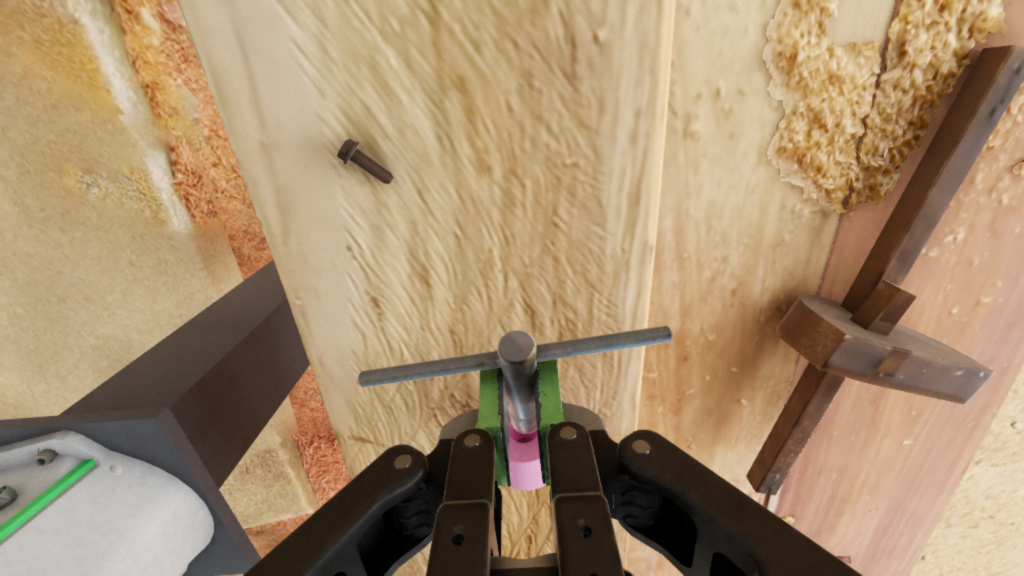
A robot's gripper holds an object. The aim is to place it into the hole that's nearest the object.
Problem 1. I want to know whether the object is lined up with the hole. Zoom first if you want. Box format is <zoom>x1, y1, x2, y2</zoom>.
<zoom>460, 330, 600, 470</zoom>
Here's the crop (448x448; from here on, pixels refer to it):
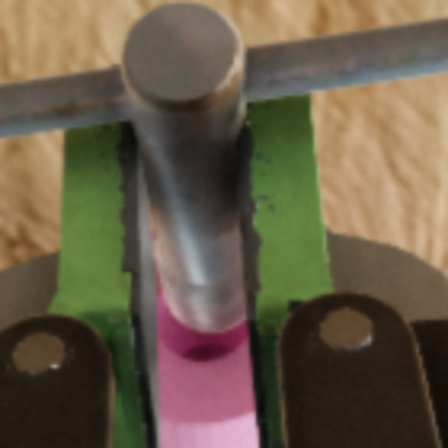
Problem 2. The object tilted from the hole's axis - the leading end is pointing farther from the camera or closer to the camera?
Farther
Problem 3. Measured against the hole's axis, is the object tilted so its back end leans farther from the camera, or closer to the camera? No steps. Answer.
Closer
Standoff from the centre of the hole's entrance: 8.3 mm
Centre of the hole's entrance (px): (203, 313)
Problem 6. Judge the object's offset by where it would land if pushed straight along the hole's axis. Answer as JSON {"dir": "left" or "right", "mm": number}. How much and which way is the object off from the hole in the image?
{"dir": "right", "mm": 1.7}
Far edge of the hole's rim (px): (198, 269)
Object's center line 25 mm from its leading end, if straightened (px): (200, 188)
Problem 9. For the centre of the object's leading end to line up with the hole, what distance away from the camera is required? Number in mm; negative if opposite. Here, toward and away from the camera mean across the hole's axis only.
0.2
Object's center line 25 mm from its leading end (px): (203, 227)
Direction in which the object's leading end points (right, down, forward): [0.07, 0.57, 0.82]
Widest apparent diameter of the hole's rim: 101 px
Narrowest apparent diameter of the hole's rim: 92 px
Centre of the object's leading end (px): (211, 285)
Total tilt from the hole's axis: 13°
